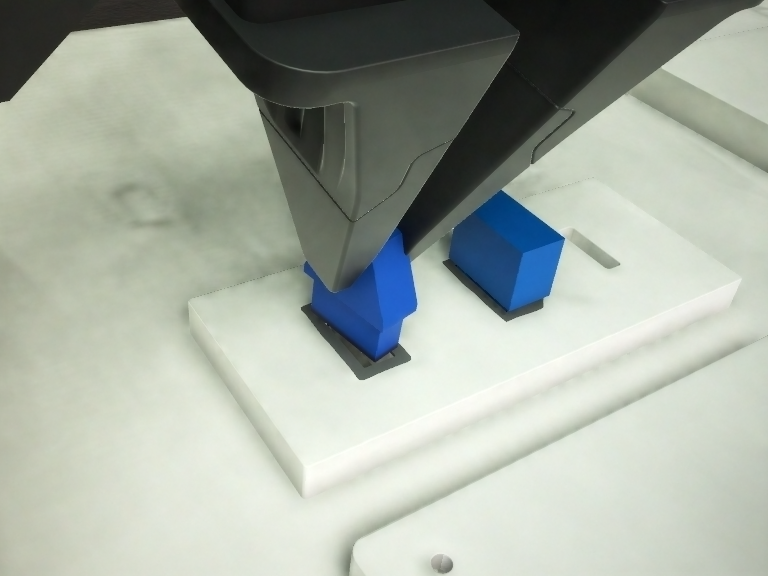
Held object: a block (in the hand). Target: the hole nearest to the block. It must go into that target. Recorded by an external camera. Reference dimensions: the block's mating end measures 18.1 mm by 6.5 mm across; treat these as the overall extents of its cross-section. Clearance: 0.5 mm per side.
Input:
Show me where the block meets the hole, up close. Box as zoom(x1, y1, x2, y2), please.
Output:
zoom(300, 250, 450, 400)
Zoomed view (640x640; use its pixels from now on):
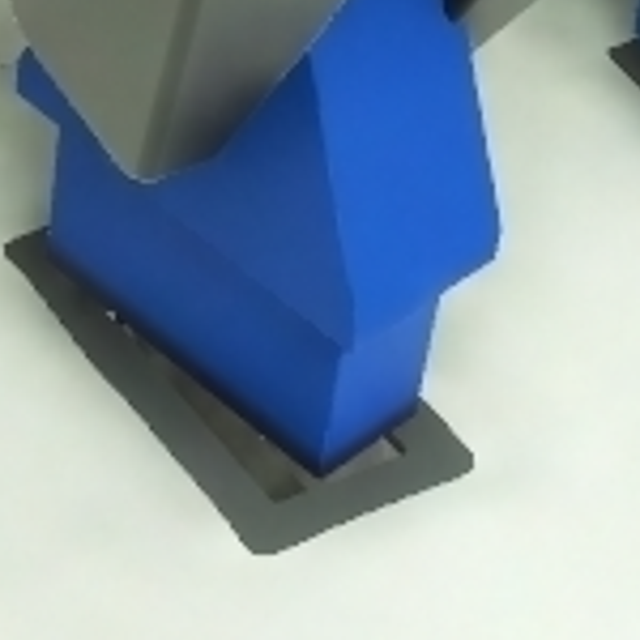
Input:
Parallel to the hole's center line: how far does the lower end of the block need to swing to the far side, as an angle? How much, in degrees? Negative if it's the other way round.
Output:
-4
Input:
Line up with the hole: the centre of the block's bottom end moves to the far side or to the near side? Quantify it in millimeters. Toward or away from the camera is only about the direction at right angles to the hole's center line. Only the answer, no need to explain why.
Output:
0 mm
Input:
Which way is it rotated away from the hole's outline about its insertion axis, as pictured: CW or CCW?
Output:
CCW
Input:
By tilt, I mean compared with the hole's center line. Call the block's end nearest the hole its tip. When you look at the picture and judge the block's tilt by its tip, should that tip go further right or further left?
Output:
The tip should go further right.
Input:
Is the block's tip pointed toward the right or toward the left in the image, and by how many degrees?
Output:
Toward the left, 2°
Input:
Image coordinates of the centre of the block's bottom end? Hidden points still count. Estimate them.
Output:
[228, 335]
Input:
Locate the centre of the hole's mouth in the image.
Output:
[231, 351]
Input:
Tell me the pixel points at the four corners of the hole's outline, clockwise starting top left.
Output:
[59, 256], [193, 211], [412, 452], [272, 506]
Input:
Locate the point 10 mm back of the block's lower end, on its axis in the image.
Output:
[251, 178]
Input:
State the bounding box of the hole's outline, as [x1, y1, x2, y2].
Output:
[59, 211, 412, 506]
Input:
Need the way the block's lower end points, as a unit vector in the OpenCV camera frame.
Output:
[-0.13, 0.73, 0.67]
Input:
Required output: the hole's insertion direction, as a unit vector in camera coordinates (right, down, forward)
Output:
[-0.09, 0.78, 0.62]
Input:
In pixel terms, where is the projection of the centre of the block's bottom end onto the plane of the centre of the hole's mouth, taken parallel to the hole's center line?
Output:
[226, 354]
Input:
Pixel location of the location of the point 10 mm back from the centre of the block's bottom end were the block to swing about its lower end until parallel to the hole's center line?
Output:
[244, 167]
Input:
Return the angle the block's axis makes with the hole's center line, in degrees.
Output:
5°
